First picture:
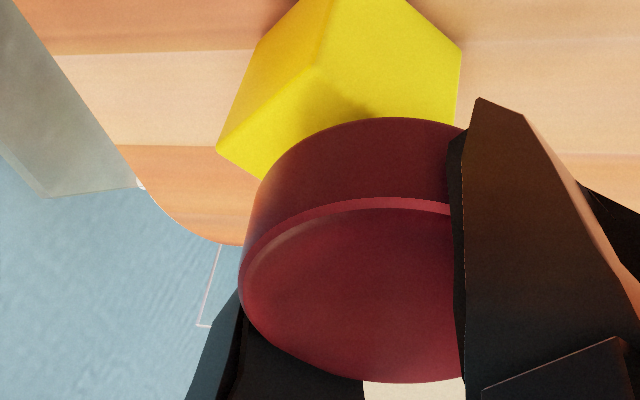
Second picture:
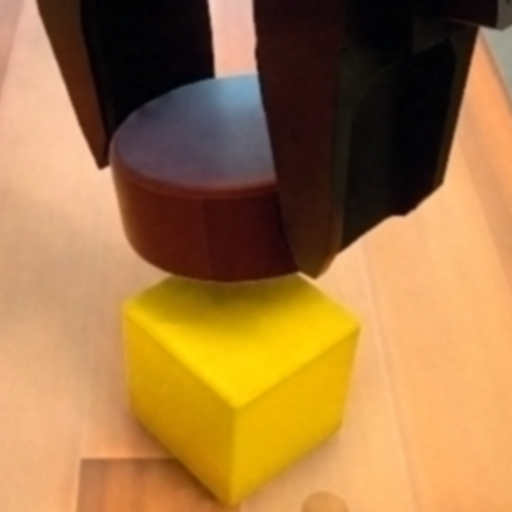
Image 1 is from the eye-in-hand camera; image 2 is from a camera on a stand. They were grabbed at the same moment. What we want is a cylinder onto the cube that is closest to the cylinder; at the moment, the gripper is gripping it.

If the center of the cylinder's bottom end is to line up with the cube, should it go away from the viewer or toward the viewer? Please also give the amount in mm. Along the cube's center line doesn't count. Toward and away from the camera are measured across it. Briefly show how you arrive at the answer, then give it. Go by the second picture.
The second picture: leading end at (248, 215), cube at (240, 311)
The first picture: leading end at (391, 221), cube at (325, 161)
Let g be the gap along the axis, d the offset away from the second picture's camera, and s the offset to the right in the second picture
s ≈ 0.4 mm
In the second picture it looks 16.2 mm out along the axis: 0.71 g + 0.7 d = 16.2
In the first picture it looks 12.2 mm across the axis (right is positive): 0.96 d + 0.28 s = 12.2
Solving: g = 10.4 mm, d = 12.6 mm
Answer: 12.6 mm toward
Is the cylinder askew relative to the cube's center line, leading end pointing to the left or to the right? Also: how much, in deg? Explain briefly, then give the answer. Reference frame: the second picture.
Leading end at (248, 215)
10 mm back along its center line: (242, 162)
If it were straight, that would be at (251, 166)
The difference has a component of 8.8 px to the left
At about 6.21 px/mm, that's 8.8 / 6.21 = 1.4 mm
Its tail end leans asin(1.4 / 10) = 8° that way, so its leading end points to the right
Answer: 8 deg right
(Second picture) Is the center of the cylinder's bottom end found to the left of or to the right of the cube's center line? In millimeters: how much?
0.4 mm right
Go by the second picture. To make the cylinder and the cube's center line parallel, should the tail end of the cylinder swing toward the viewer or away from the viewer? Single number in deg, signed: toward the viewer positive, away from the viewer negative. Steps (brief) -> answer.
If it were straight, the cylinder would be seen about 51° from end-on
It's seen about 59° from end-on
Its tail end leans 59 - 51 = 8° away from the viewer, so its leading end points toward the viewer
Answer: +8
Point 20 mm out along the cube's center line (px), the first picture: (298, 264)
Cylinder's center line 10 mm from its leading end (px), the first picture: (390, 273)
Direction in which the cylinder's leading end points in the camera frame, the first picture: [0.10, -0.71, 0.69]
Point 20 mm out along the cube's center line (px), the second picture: (245, 217)
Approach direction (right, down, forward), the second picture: [0.01, 0.69, 0.73]
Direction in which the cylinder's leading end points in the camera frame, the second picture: [0.14, 0.77, 0.62]
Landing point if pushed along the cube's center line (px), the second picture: (245, 261)
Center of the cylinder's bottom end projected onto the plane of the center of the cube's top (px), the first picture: (400, 168)
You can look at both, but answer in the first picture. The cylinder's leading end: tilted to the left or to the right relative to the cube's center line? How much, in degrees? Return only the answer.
6 deg left
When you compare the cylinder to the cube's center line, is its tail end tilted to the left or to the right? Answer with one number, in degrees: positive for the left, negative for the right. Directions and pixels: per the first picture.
-6
